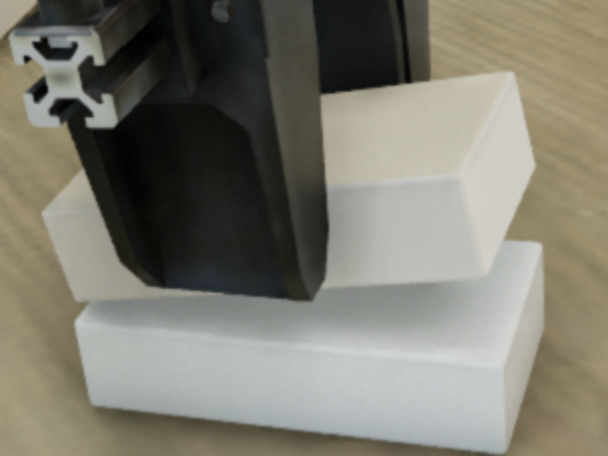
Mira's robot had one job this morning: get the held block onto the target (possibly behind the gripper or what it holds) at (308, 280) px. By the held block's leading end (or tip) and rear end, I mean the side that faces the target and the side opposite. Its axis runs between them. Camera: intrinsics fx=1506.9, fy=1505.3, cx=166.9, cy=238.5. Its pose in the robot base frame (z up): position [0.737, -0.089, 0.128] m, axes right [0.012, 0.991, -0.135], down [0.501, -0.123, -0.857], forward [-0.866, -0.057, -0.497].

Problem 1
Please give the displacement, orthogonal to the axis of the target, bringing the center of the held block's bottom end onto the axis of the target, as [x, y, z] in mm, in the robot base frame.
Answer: [0.4, 0.3, 0.0]

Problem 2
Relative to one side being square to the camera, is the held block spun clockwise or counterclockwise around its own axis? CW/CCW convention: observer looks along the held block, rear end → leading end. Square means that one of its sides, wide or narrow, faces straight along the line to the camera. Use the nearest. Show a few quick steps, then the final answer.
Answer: Across its leading end, its midline runs from (117, 251) to (513, 220)
Square to the camera, that would run from (96, 299) to (511, 172)
So it's rolled about 27° clockwise
Answer: clockwise

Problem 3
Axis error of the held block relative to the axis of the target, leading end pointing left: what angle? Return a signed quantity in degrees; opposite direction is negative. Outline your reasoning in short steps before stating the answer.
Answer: Leading end at (301, 237)
10 mm back along its center line: (281, 173)
If it were straight, that would be at (294, 173)
The difference has a component of 12.8 px left
At about 7.43 px/mm, that's 12.8 / 7.43 = 1.7 mm
Its rear end leans asin(1.7 / 10) = 10° that way, so its leading end points right
Answer: -10

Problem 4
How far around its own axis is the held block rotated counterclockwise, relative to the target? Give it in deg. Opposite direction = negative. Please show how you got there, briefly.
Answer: Across its leading end, its midline runs from (117, 251) to (513, 220)
Matched to the target, that would run from (113, 255) to (515, 215)
So it's rolled about 3° clockwise
Answer: -3

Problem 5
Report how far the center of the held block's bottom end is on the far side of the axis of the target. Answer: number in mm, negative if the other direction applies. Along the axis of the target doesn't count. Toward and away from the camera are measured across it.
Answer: 0.4

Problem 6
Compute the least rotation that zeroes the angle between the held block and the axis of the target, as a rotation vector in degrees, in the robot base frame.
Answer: [-10, 4, 0]

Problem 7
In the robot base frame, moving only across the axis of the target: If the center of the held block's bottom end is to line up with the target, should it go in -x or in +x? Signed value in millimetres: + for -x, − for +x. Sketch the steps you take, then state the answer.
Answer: Move right ≈ 0.4 mm, along [0.04, 1.00, 0.00]
Move away from the camera ≈ -0.4 mm, along [-1.00, 0.04, 0.00]
x: 0.4 × 0.04 + -0.4 × -1.0 = 0.4 mm
Answer: -0.4

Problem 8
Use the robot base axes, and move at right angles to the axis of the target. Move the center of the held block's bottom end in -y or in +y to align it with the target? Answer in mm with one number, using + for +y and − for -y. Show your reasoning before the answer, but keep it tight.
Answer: Move right ≈ 0.4 mm, along [0.04, 1.00, 0.00]
Move away from the camera ≈ -0.4 mm, along [-1.00, 0.04, 0.00]
y: 0.4 × 1.0 + -0.4 × 0.04 = 0.4 mm
Answer: 0.4

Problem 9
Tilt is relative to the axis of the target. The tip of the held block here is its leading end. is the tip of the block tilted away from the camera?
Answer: no
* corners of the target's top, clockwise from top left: (150, 213), (545, 239), (507, 365), (70, 322)
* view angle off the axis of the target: 58°
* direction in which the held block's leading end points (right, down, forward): [0.30, 0.86, 0.41]
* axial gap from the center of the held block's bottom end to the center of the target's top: 7.0 mm
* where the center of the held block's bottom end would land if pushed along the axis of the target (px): (305, 279)
